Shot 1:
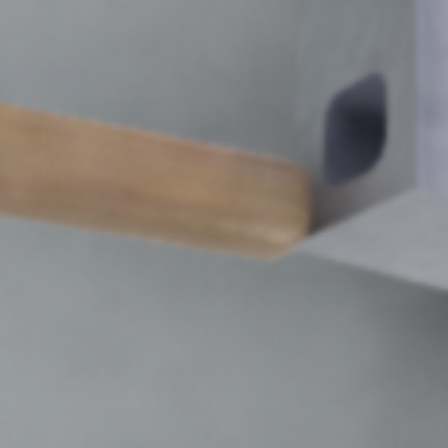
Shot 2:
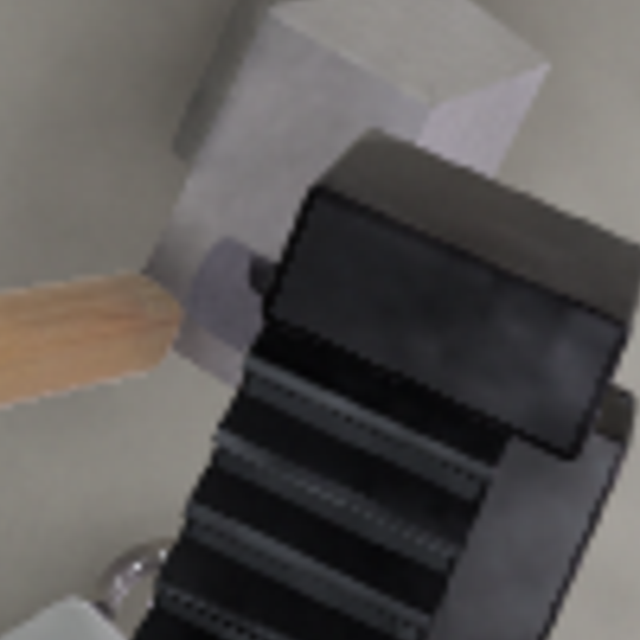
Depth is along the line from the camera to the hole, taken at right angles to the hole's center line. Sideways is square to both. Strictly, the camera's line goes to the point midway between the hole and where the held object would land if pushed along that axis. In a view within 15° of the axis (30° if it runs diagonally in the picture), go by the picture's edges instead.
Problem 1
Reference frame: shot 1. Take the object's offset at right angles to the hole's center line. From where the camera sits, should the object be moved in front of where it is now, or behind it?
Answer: in front
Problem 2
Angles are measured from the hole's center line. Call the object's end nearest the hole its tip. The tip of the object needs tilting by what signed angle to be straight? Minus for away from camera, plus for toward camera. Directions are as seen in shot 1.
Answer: -8°
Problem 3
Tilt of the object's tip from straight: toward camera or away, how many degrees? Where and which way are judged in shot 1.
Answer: Toward, 8°
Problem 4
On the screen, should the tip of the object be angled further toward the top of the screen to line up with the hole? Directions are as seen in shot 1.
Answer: No
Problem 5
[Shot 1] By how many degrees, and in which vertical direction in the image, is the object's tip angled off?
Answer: 5° up
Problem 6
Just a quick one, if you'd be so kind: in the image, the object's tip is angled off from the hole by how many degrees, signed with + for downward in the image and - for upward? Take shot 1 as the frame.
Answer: -5°
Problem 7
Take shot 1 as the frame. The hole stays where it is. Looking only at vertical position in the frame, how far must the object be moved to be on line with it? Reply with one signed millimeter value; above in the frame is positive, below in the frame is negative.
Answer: +7.8 mm
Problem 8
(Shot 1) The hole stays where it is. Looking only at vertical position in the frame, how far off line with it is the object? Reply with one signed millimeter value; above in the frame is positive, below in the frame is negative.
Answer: -7.8 mm
